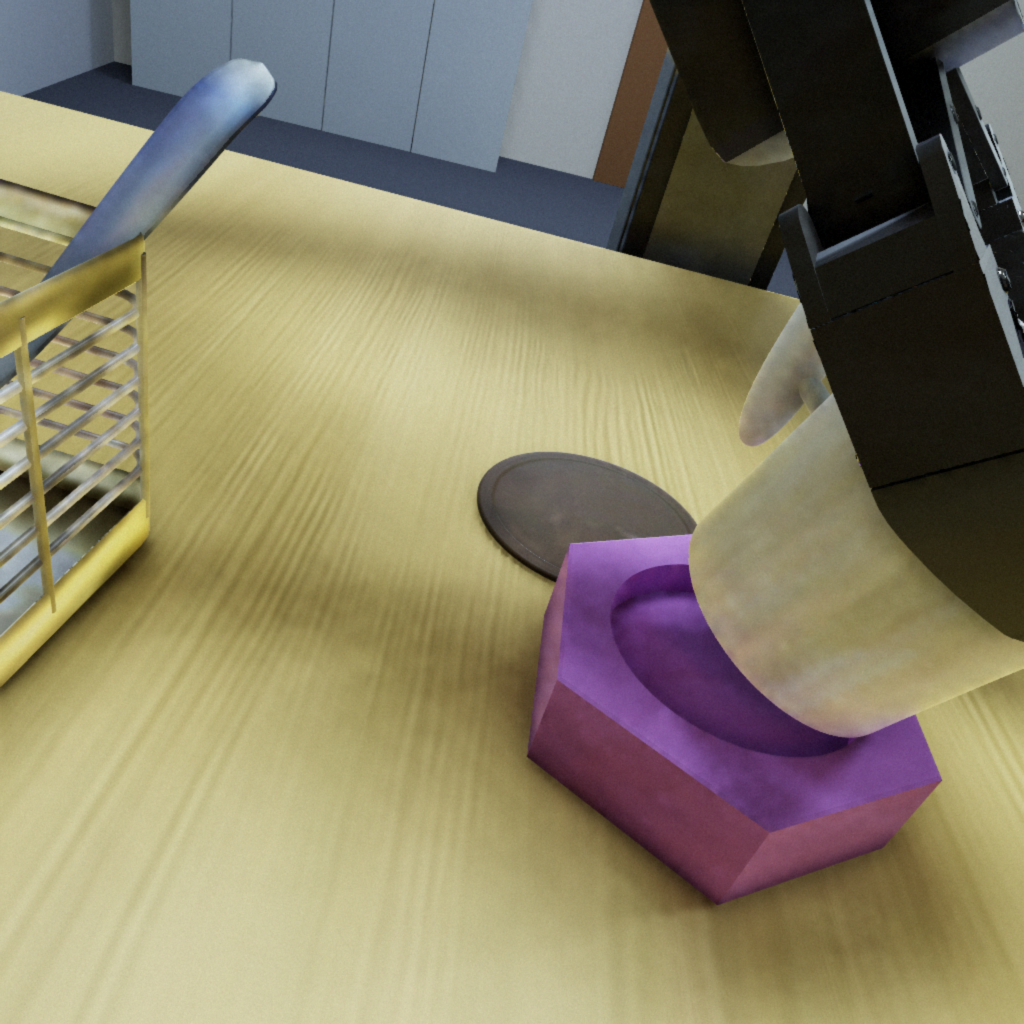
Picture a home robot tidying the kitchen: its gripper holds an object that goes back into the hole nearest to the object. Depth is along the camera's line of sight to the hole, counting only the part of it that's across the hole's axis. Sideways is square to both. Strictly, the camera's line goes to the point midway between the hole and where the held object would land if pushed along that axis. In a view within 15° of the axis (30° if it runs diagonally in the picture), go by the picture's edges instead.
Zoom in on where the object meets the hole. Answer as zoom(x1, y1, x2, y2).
zoom(524, 330, 1024, 830)
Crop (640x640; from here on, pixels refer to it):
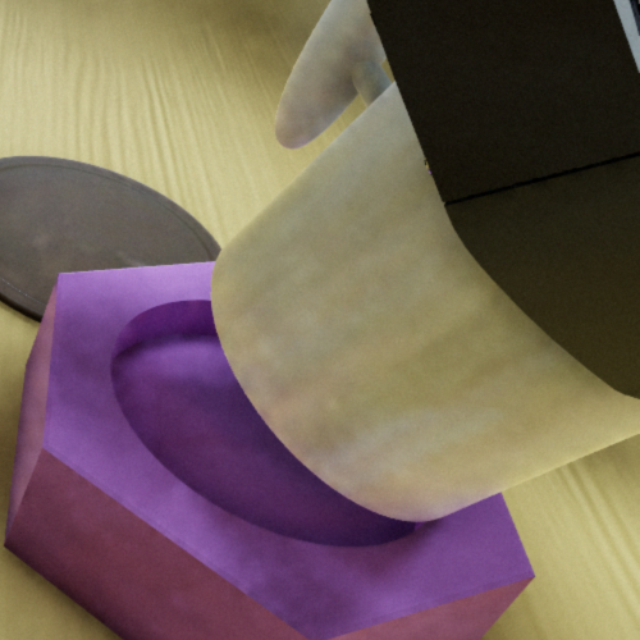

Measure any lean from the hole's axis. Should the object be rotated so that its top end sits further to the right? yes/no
no

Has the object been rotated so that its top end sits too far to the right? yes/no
yes

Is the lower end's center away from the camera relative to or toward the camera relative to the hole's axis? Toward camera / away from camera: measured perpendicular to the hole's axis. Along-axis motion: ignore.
away

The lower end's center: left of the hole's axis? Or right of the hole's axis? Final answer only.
right

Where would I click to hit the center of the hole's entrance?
[274, 407]

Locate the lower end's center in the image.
[339, 368]

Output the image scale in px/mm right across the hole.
4.5

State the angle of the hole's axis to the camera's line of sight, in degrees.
54 degrees

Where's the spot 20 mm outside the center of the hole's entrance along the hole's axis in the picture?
[309, 345]

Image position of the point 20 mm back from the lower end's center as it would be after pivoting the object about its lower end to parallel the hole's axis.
[377, 303]

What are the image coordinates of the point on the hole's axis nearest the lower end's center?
[296, 367]

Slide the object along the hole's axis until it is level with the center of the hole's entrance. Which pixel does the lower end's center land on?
[315, 408]
